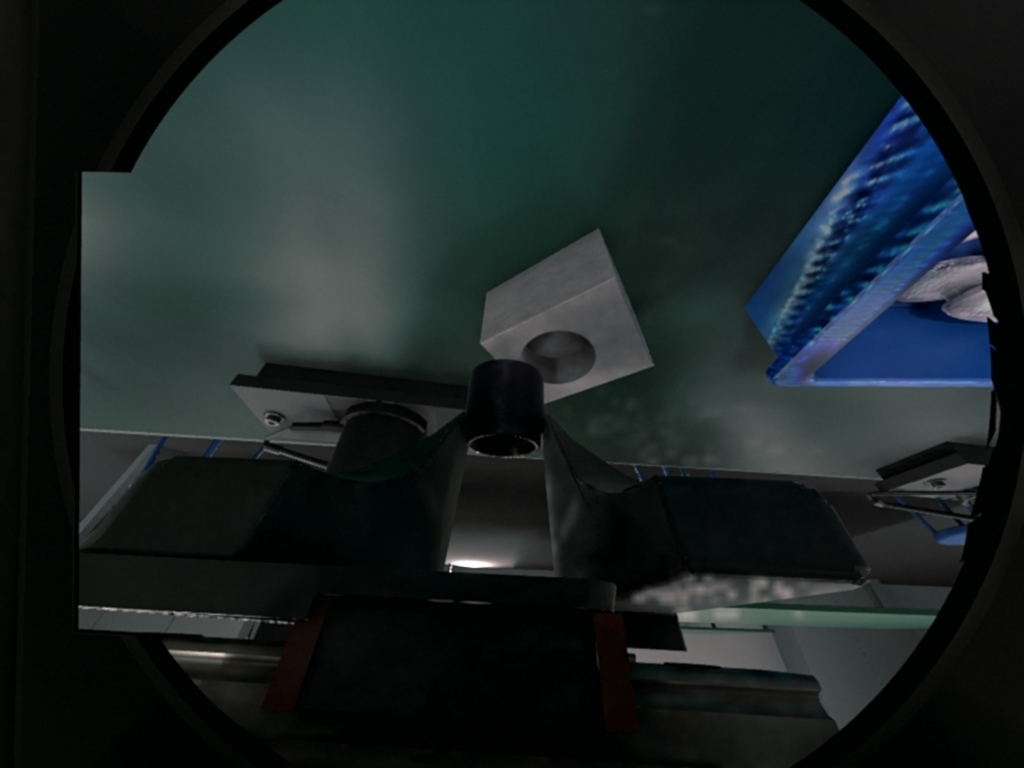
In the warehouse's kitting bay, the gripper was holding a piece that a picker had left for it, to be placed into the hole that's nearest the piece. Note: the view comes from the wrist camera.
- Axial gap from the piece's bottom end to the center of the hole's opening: 12.5 mm
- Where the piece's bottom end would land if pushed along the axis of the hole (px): [507, 361]
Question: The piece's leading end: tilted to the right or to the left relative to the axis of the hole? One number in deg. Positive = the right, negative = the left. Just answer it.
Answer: 1
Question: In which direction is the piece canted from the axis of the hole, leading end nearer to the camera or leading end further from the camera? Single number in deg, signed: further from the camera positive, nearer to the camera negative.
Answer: -10
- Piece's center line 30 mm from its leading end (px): [504, 434]
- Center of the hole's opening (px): [557, 359]
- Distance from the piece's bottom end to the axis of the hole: 26.6 mm
